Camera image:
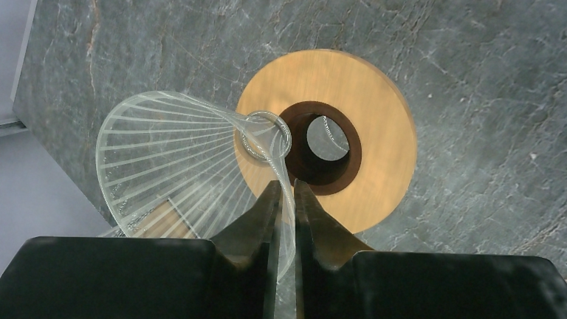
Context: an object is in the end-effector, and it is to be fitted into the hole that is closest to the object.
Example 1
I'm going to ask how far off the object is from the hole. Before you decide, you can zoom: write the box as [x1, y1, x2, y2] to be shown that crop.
[110, 30, 390, 310]
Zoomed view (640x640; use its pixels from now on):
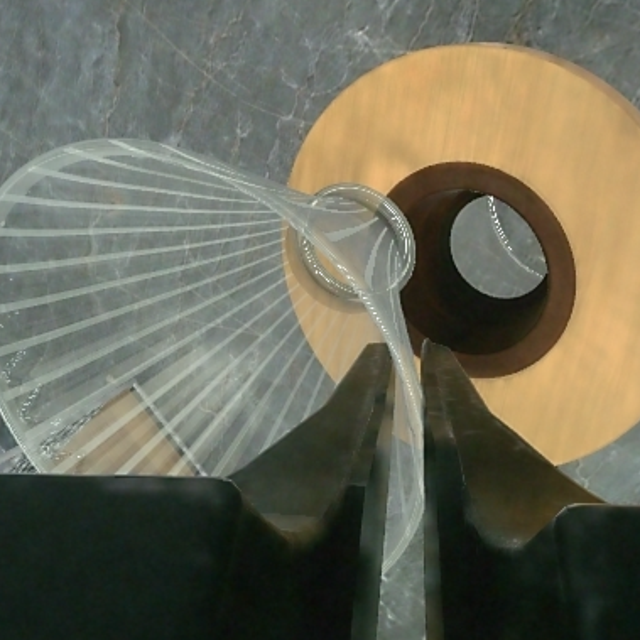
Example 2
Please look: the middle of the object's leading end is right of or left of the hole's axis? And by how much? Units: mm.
left, 23.8 mm
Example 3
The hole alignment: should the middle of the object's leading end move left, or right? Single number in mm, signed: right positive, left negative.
23.8
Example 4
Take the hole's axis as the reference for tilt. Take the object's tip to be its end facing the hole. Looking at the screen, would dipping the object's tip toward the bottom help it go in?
Yes
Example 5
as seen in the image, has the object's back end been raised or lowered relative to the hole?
it's been lowered.
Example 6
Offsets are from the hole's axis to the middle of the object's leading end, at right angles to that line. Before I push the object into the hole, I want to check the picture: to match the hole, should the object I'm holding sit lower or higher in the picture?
lower
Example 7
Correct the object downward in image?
Yes
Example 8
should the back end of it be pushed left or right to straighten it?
left
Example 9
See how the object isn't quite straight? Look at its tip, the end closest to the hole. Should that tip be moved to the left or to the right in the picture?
Right
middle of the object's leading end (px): [357, 242]
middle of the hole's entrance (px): [463, 274]
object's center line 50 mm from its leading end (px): [259, 329]
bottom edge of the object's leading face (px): [361, 300]
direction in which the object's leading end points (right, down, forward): [0.37, -0.42, 0.83]
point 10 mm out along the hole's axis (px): [449, 285]
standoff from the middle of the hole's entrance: 16.7 mm
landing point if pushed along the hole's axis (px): [386, 227]
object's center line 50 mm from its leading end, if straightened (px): [240, 303]
